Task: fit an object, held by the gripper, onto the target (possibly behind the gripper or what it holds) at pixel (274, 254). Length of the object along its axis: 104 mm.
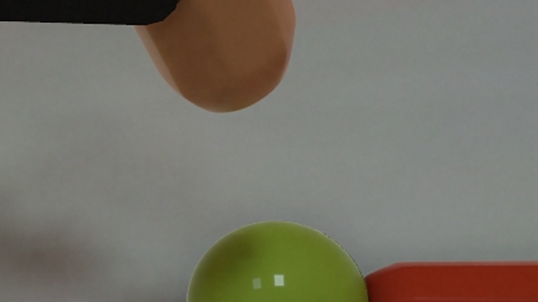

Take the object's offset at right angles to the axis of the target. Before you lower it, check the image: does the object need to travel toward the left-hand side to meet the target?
Yes

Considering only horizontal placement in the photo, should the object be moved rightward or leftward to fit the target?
It should be moved leftward.

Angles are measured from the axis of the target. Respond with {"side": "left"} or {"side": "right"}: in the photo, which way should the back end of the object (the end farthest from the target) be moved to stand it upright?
{"side": "right"}

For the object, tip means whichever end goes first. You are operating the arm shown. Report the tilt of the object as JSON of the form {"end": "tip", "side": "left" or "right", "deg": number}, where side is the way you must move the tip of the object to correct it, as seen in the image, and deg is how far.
{"end": "tip", "side": "left", "deg": 17}

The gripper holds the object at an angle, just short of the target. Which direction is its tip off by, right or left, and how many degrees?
Right, 17 degrees

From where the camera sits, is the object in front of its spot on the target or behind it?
behind

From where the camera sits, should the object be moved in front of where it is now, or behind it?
in front

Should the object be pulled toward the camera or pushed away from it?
pulled
